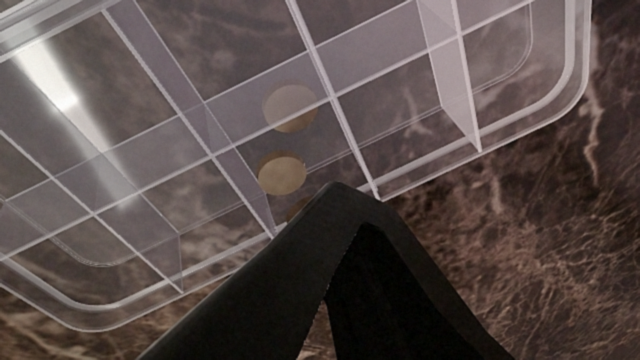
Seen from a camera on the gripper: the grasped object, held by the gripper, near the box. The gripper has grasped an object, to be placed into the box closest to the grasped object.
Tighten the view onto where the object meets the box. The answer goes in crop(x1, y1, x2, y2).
crop(140, 0, 430, 290)
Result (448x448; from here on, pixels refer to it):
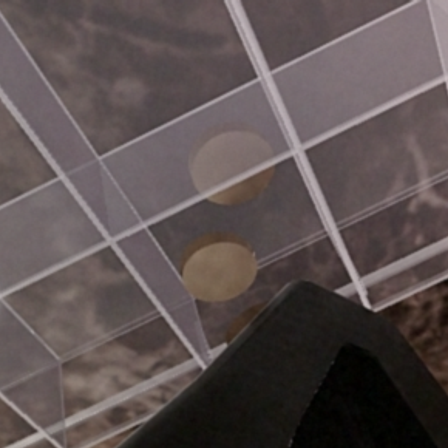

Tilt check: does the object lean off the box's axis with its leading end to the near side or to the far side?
near side

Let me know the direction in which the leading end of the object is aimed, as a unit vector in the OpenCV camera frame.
[-0.26, -0.69, 0.68]

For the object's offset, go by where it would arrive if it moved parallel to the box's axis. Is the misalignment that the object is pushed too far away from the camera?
Yes

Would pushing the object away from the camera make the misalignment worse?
Yes

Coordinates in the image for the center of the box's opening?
[253, 279]

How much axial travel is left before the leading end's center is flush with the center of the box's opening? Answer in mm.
2.5 mm

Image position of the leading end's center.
[266, 323]

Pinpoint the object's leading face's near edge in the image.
[256, 295]

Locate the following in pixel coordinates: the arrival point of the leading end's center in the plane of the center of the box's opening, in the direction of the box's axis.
[262, 310]

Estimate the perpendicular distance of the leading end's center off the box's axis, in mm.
6.0 mm
